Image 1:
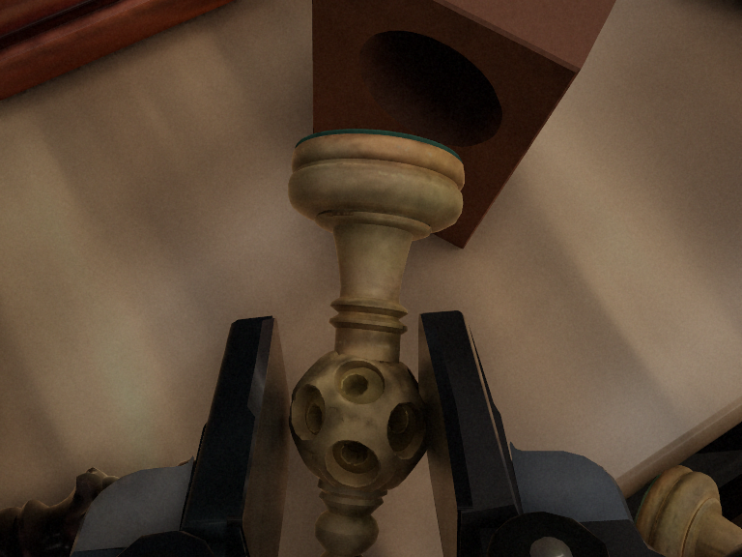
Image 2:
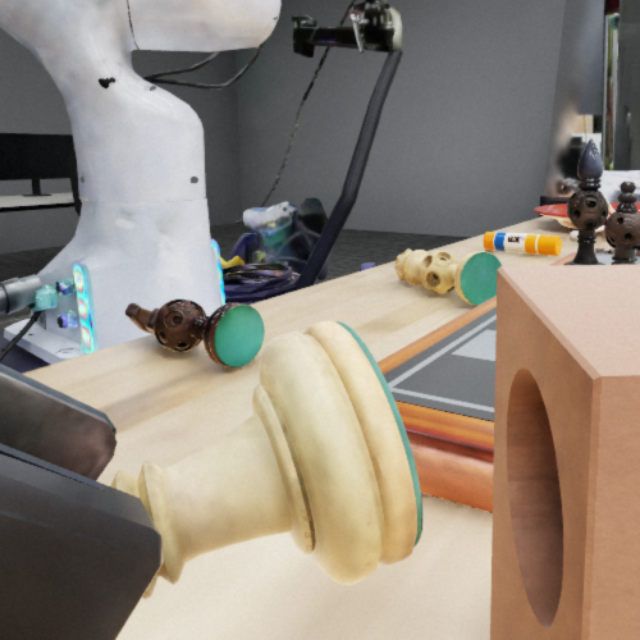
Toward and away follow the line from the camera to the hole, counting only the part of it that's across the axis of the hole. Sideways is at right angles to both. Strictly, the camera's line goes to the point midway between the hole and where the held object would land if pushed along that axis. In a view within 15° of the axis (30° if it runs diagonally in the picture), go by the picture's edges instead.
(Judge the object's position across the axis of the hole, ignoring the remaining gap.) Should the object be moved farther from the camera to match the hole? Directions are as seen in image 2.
Yes
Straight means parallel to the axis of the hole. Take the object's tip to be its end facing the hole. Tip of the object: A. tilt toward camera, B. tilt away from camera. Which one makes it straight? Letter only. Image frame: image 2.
A
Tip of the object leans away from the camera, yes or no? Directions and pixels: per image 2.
Yes
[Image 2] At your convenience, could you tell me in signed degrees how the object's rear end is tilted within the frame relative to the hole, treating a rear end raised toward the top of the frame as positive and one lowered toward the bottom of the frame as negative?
-20°
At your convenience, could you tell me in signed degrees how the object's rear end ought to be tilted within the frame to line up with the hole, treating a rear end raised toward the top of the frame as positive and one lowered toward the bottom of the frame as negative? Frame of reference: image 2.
+20°
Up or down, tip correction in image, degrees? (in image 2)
Down 20°
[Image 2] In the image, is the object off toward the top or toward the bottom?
Top
